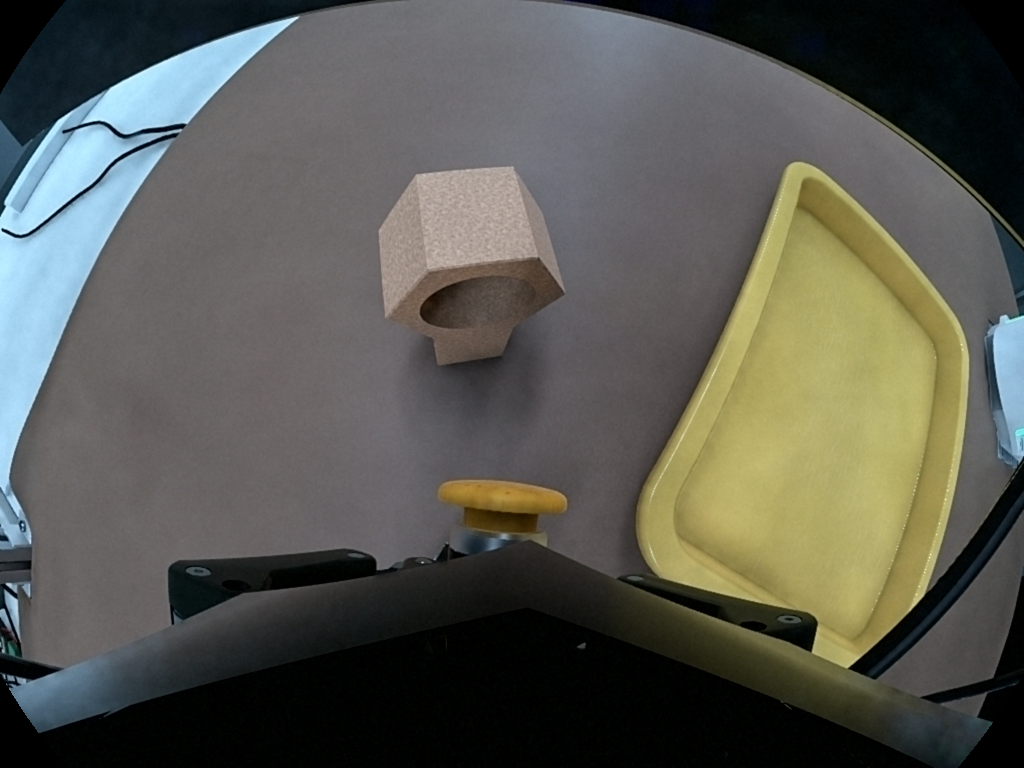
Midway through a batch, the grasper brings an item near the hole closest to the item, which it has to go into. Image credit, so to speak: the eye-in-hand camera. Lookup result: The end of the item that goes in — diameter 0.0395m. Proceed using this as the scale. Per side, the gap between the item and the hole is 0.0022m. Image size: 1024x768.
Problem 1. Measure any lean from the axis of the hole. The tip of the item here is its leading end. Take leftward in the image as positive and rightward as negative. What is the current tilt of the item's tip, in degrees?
-17°
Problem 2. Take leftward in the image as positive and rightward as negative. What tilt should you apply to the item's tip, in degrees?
17°
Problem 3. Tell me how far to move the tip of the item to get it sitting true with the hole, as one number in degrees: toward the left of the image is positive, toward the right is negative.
17°
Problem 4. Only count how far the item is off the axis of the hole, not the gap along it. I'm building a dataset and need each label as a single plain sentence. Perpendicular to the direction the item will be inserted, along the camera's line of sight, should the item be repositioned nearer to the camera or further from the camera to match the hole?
It should be repositioned further from the camera.
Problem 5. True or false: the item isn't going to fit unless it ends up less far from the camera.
False
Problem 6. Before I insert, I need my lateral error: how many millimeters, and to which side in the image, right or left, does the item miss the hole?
2.7 mm, left
